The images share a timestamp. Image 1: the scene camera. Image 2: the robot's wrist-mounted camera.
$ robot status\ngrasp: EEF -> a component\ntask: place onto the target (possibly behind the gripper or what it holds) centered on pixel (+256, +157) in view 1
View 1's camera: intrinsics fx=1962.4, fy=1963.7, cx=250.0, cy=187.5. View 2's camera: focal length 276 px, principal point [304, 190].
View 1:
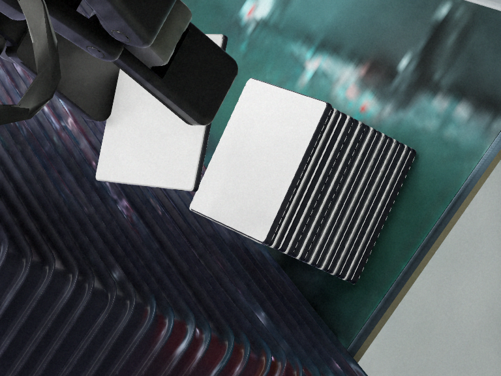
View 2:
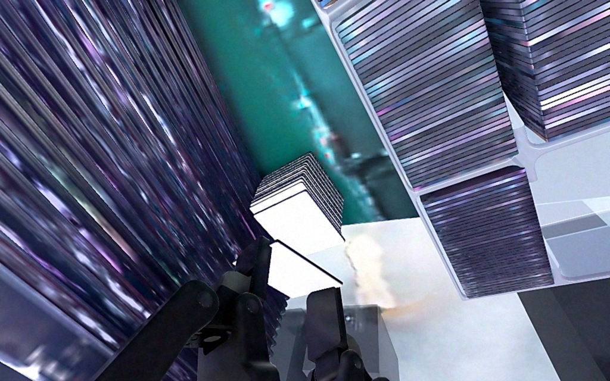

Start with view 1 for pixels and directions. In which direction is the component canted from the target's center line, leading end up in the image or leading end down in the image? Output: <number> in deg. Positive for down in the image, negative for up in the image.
-8

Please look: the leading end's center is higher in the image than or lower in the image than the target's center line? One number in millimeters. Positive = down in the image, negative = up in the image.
-0.4

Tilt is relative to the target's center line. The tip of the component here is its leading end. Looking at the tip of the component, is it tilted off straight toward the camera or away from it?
Away

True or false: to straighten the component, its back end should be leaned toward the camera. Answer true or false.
false

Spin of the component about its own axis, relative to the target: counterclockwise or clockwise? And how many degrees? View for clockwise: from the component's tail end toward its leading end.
10° counterclockwise

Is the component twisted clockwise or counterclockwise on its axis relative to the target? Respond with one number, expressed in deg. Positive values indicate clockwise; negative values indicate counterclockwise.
-10

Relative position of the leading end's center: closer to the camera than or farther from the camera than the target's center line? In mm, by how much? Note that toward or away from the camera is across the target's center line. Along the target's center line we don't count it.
0.2 mm closer
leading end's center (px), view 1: [162, 110]
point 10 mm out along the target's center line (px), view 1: [230, 144]
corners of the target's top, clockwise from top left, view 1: [249, 75], [328, 101], [263, 244], [188, 209]
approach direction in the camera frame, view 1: [0.77, 0.36, 0.52]
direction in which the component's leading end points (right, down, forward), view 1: [0.75, 0.19, 0.64]
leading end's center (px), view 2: [286, 270]
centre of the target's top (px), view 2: [298, 229]
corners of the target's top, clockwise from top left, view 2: [251, 215], [305, 189], [346, 242], [293, 260]
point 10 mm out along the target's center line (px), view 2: [295, 239]
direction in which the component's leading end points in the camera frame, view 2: [0.22, -0.71, 0.66]
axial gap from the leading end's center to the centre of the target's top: 35.5 mm
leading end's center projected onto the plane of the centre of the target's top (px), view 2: [299, 229]
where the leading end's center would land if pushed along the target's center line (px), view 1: [256, 156]
